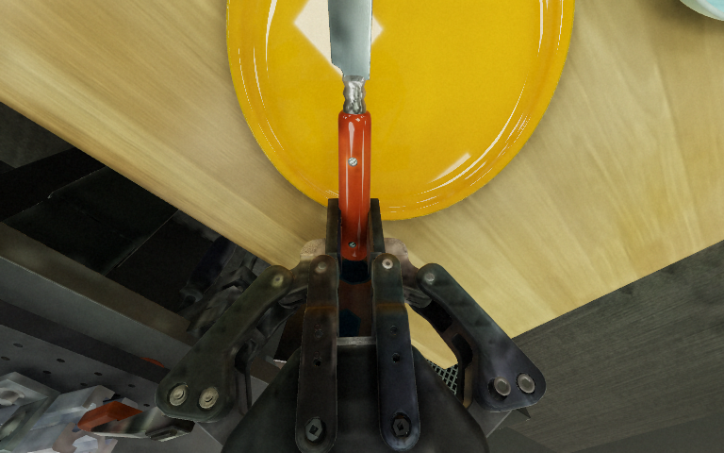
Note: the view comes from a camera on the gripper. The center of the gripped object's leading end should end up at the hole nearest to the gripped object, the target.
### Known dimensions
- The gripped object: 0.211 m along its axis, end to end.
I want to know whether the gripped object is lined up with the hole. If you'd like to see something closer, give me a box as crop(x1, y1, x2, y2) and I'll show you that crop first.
crop(310, 190, 450, 330)
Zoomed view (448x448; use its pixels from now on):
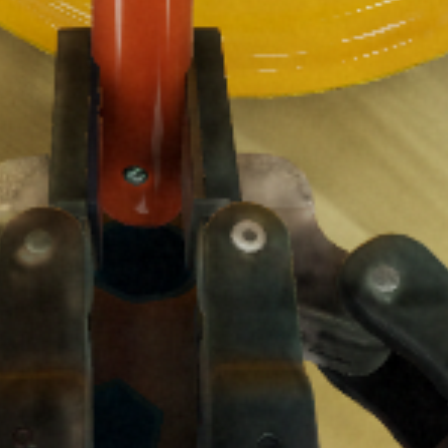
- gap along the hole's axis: 2.6 mm
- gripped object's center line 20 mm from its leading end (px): (141, 139)
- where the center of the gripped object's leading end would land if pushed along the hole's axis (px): (141, 224)
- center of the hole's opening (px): (142, 258)
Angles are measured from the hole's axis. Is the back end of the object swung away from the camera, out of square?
Yes
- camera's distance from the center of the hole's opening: 16.3 cm
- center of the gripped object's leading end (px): (141, 217)
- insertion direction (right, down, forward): [-0.01, 0.67, 0.75]
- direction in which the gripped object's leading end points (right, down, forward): [-0.02, 0.78, 0.62]
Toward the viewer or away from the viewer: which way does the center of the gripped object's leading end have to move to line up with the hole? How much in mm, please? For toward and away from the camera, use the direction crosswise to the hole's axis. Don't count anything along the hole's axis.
toward, 7.7 mm
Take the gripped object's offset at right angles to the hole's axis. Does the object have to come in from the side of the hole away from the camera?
Yes
